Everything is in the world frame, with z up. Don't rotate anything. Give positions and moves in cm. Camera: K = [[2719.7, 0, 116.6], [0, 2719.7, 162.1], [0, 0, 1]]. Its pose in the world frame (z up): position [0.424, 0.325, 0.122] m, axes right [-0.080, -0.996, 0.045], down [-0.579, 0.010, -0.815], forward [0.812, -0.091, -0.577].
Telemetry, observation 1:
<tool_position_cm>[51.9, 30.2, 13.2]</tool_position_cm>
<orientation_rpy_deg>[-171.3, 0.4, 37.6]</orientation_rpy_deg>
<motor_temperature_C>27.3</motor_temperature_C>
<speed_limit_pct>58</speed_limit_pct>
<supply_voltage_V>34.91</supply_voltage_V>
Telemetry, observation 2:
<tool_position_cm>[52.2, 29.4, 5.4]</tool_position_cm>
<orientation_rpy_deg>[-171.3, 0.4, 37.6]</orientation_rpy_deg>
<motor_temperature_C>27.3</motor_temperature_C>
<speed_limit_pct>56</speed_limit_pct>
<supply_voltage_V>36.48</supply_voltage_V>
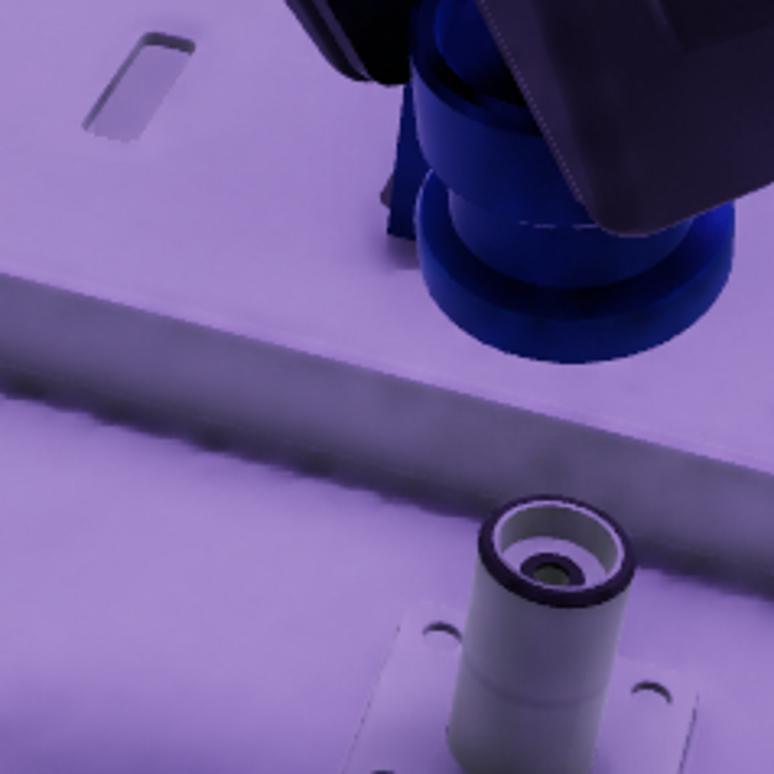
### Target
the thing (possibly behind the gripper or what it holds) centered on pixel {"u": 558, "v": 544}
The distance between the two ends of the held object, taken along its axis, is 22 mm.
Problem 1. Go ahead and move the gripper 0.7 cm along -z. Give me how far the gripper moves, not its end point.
[0.0, 0.0, -0.7]
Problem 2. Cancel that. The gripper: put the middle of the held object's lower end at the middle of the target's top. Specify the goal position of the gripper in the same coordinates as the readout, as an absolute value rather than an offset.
[52.4, 29.1, 3.3]
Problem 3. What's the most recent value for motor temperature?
27.3 C
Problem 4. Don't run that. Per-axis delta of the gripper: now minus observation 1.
[0.3, -0.8, -7.8]
